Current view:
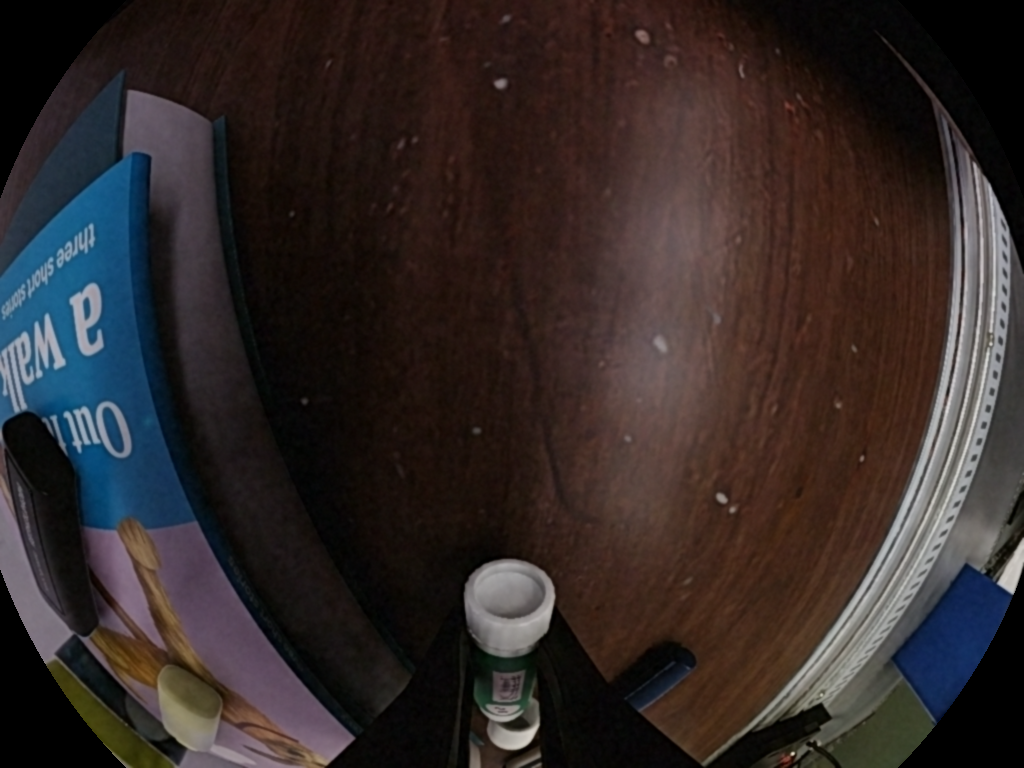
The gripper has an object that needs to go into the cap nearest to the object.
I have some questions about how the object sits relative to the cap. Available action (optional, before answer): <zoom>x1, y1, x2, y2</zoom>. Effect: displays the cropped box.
<zoom>440, 588, 620, 768</zoom>
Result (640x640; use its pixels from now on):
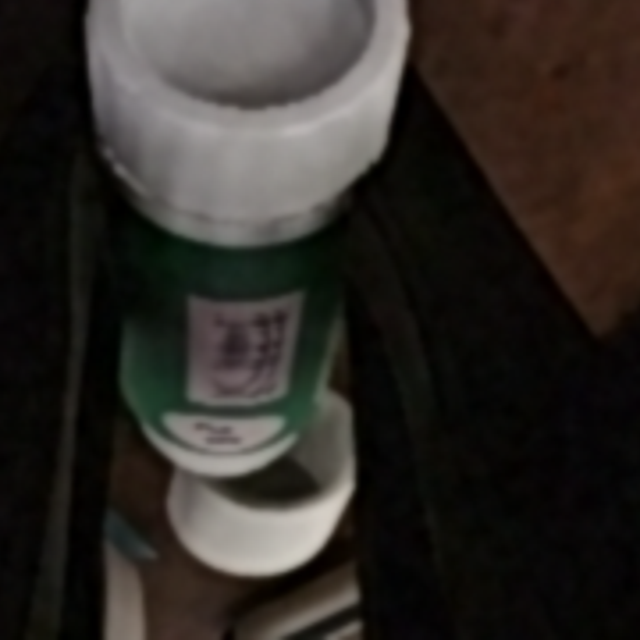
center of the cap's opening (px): (274, 439)
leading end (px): (220, 413)
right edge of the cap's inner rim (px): (352, 455)
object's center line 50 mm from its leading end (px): (235, 201)
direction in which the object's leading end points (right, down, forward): [-0.04, 0.93, 0.37]
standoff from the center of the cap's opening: 1.1 cm
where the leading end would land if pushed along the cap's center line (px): (209, 455)
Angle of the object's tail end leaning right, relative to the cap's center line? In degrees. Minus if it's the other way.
-3
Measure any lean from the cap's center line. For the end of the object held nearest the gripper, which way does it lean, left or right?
left
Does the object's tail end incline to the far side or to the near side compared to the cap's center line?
near side
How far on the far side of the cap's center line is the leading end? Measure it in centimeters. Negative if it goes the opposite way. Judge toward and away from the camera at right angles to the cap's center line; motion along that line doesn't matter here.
-0.4
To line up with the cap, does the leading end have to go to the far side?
yes
